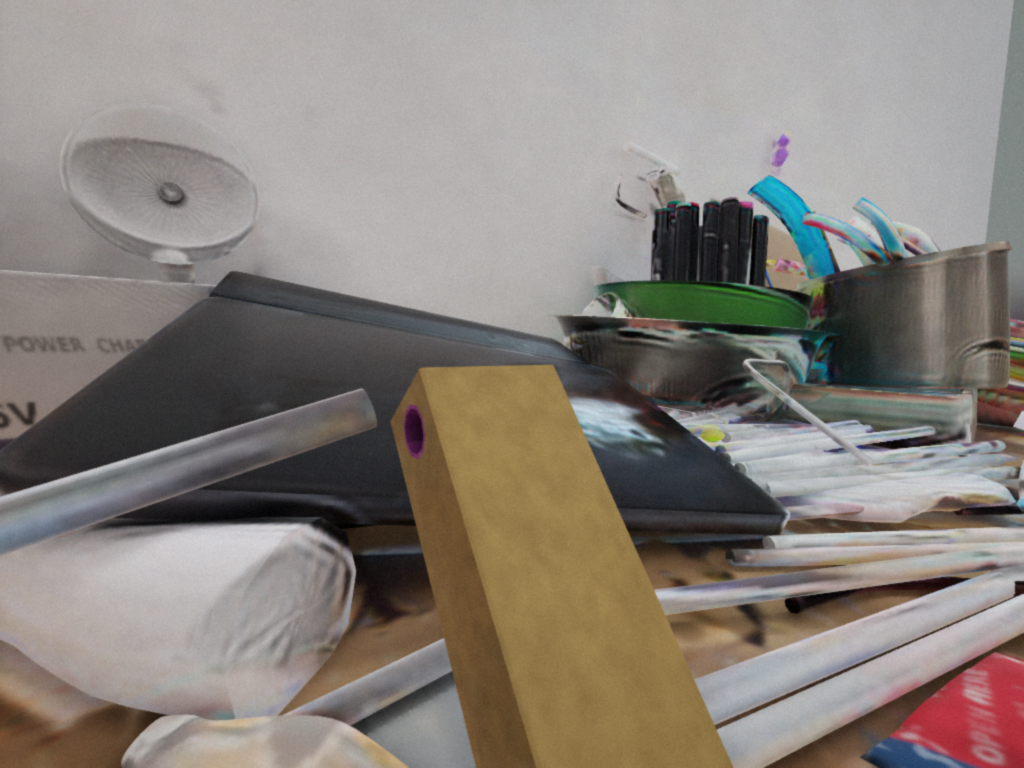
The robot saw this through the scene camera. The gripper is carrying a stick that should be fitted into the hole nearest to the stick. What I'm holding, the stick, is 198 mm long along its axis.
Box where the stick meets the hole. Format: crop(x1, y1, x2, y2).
crop(100, 240, 460, 600)
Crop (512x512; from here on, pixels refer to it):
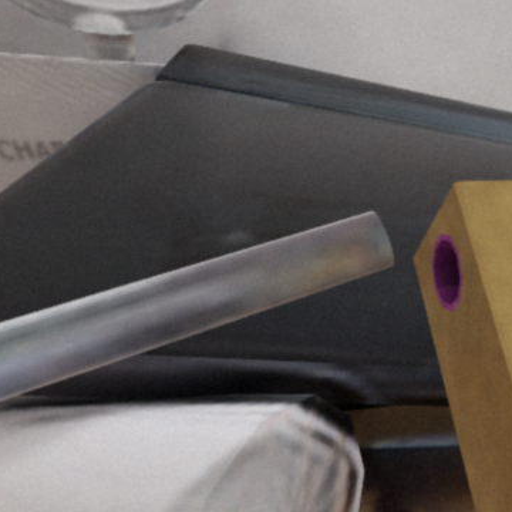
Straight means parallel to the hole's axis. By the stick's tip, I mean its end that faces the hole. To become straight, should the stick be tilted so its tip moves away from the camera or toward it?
It should be tilted so its tip moves away from the camera.
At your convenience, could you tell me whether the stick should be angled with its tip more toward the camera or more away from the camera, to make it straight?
Away
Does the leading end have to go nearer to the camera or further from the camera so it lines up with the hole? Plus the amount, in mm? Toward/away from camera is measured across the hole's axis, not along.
nearer, 2.2 mm
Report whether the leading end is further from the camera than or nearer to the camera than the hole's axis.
further
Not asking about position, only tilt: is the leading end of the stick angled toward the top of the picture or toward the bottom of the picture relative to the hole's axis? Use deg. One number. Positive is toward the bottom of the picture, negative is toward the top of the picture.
-14
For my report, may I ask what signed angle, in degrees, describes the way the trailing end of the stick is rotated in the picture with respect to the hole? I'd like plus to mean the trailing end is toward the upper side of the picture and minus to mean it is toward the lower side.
-14°
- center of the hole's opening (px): [446, 272]
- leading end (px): [383, 238]
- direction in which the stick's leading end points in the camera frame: [0.84, -0.29, 0.46]
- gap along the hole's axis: 6.7 mm
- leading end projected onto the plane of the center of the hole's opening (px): [437, 234]
